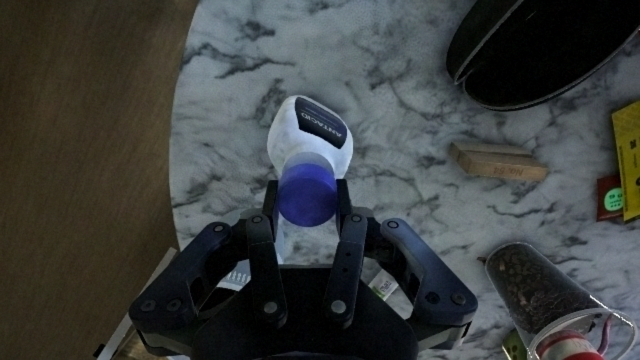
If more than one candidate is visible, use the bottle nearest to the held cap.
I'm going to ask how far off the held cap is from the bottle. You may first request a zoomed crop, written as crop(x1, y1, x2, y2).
crop(230, 100, 360, 230)
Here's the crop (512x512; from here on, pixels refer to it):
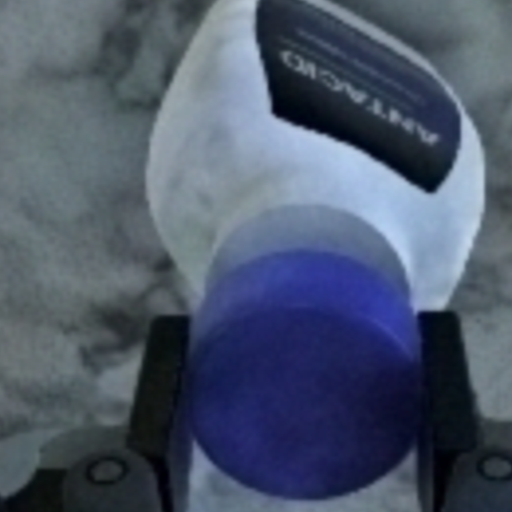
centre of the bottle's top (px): [307, 302]
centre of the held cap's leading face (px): [307, 354]
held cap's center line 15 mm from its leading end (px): [305, 406]
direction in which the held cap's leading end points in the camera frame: [-0.02, -0.52, 0.85]
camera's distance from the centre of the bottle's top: 21.5 cm
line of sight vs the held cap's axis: 33°
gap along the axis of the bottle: 7.1 mm
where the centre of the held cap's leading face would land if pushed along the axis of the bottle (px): [308, 334]
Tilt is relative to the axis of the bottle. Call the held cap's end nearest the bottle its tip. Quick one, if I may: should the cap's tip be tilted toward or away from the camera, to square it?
Away
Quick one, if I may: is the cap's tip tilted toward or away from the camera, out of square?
Toward
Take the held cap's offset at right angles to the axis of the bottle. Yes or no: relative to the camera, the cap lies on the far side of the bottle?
Yes
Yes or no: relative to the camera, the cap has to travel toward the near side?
Yes
